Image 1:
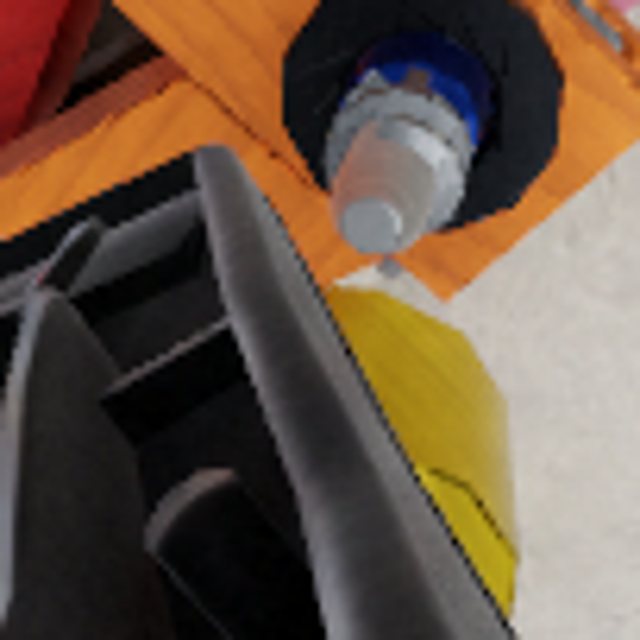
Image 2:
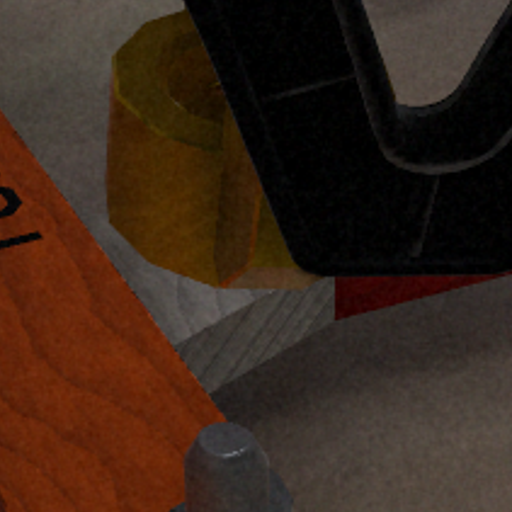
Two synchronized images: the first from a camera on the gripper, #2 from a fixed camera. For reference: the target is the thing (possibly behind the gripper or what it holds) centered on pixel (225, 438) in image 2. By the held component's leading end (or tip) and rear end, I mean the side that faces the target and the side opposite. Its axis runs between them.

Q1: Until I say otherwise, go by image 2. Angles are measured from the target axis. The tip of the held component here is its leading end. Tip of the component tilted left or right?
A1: Left
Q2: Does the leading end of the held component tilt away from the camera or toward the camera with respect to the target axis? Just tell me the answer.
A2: away
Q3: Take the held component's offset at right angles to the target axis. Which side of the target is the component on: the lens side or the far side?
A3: the lens side
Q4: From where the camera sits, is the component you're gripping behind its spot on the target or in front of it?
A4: In front
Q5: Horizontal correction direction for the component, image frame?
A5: left
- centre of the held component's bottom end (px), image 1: (325, 428)
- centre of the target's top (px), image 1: (371, 227)
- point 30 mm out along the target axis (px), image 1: (282, 458)
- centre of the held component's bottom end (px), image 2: (235, 206)
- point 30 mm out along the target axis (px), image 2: (214, 164)
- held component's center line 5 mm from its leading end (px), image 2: (240, 161)
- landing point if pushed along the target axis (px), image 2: (243, 444)
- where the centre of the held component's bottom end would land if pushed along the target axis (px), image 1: (394, 232)
